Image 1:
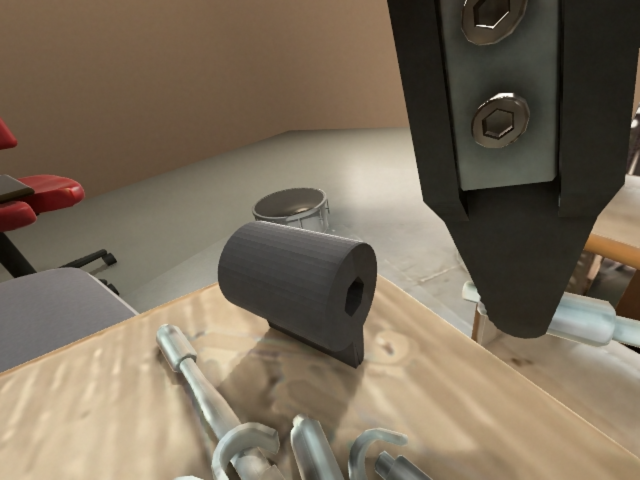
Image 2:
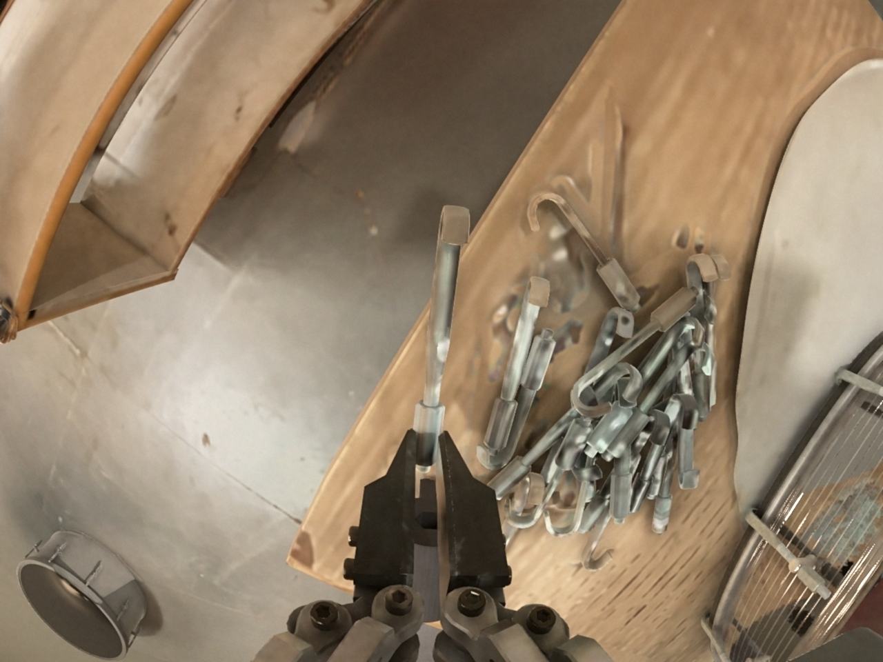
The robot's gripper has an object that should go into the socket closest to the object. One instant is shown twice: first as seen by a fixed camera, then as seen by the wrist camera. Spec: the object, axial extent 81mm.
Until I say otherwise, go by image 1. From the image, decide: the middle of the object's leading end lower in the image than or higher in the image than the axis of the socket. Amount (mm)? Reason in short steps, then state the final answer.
Leading end at (463, 289), socket at (354, 296)
Gap along the axis ≈ 25.4 mm
Pushed straight in, it lands at (361, 263)
Its miss has a component of 33.4 px toward the top of the picture
Scale that way ≈ 3.63 px/mm
Offset = 33.4 / 3.63 = 9.2 mm
Answer: Higher, 9.2 mm
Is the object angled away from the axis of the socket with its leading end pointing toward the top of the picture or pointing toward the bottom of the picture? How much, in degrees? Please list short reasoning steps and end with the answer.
Leading end at (463, 289)
20 mm back along its center line: (581, 319)
If it were straight, that would be at (581, 319)
The difference has a component of 0.6 px toward the top of the picture
At about 5.37 px/mm, that's 0.6 / 5.37 = 0.1 mm
Its back end leans asin(0.1 / 20) = 0° that way
Answer: 0°
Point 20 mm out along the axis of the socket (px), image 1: (429, 321)
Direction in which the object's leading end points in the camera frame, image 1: [-0.81, -0.17, 0.56]
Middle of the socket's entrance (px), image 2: (430, 520)
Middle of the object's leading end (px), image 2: (422, 470)
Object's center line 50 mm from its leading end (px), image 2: (441, 317)
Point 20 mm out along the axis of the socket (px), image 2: (436, 473)
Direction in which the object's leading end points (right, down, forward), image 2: [-0.12, 0.97, 0.23]
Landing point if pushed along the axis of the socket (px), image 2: (416, 532)
